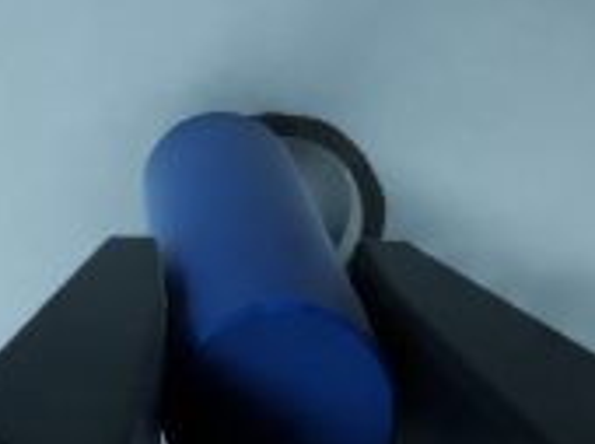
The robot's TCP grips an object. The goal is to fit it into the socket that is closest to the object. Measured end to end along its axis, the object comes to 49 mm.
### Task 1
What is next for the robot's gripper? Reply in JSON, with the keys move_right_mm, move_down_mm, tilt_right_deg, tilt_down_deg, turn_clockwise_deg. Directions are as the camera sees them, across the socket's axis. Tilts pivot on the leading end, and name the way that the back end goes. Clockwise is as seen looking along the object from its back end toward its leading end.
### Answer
{"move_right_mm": 7.2, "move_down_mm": 4.0, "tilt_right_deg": -2, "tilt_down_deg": -9, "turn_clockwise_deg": 0}
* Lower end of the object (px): (219, 184)
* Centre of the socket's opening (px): (283, 215)
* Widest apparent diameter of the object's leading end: 154 px
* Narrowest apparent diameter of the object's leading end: 146 px
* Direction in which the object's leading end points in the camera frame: [0.01, -0.15, 0.99]
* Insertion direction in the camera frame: [0.03, 0.00, 1.00]
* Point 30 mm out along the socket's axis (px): (322, 280)
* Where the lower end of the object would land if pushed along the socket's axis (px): (216, 177)
